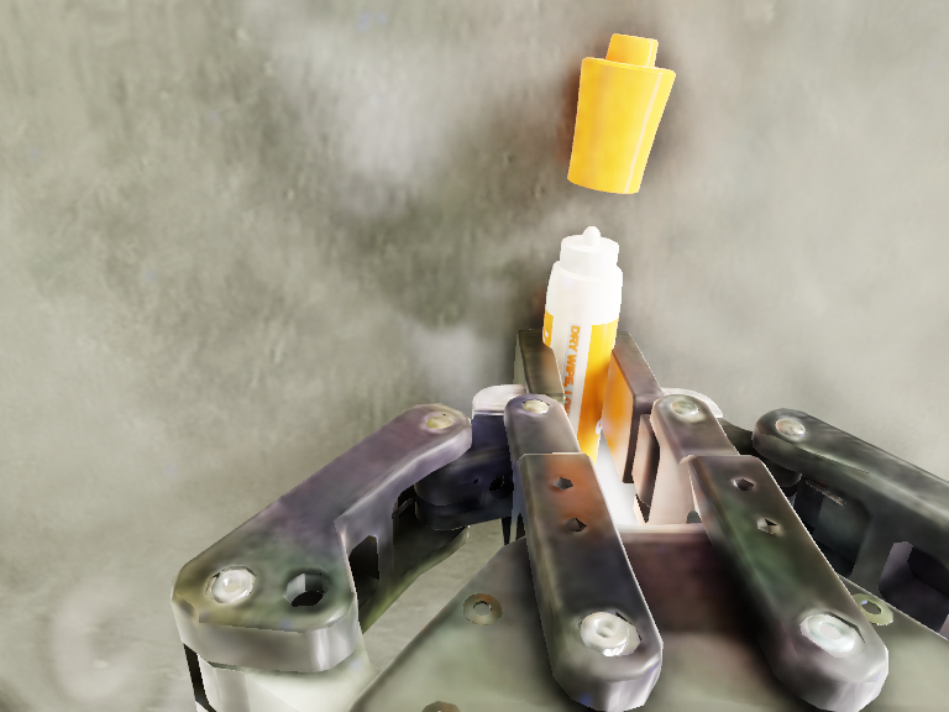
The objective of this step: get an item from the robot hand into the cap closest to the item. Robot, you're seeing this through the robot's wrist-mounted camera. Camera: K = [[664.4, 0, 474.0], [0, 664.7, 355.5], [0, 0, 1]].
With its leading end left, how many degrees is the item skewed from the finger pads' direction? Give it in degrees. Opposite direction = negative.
-0.4
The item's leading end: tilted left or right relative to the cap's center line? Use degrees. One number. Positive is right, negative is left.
-5.0
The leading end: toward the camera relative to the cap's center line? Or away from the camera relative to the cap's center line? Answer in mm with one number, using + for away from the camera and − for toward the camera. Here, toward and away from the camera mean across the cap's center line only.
-0.4
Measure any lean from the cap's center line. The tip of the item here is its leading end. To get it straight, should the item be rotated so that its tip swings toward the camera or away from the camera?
Away from the camera
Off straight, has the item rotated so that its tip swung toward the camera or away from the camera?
Toward the camera
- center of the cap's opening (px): (602, 183)
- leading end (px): (592, 226)
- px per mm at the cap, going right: 4.7
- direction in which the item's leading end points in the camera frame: [0.04, -0.88, -0.47]
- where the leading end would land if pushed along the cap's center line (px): (602, 184)
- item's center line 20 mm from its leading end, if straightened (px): (574, 309)
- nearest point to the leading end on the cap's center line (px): (593, 226)
